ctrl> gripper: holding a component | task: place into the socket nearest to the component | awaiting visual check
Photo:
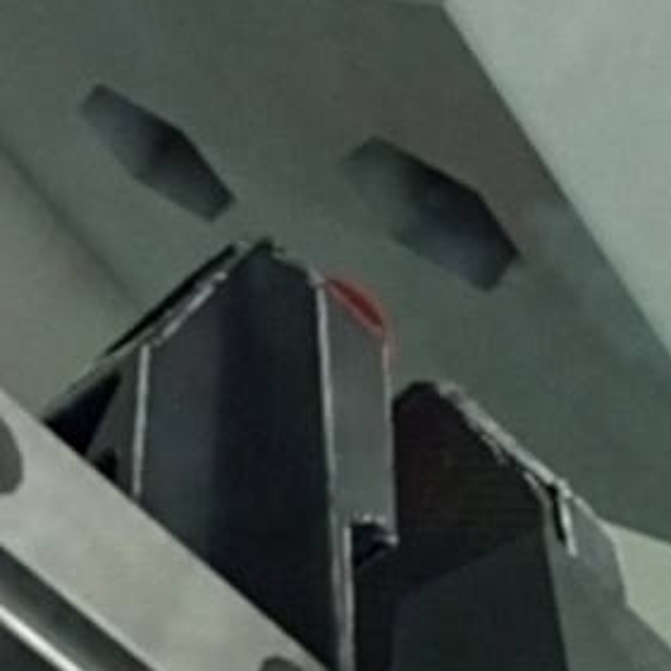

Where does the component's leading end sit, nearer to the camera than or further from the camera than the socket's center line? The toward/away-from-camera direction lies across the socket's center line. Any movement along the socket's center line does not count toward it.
further
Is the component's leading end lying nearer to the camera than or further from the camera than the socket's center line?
further
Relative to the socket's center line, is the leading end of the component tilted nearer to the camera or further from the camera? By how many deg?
8.8° nearer
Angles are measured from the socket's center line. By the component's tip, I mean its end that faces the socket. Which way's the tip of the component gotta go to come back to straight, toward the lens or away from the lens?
Away
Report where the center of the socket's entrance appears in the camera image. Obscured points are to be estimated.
(433, 216)
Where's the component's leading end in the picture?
(360, 292)
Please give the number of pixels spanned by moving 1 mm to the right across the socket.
12.4
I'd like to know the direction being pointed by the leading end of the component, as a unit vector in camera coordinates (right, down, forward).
[0.61, -0.75, 0.25]
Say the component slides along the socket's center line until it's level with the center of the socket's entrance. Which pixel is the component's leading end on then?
(413, 224)
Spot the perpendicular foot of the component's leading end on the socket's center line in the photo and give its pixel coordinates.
(379, 285)
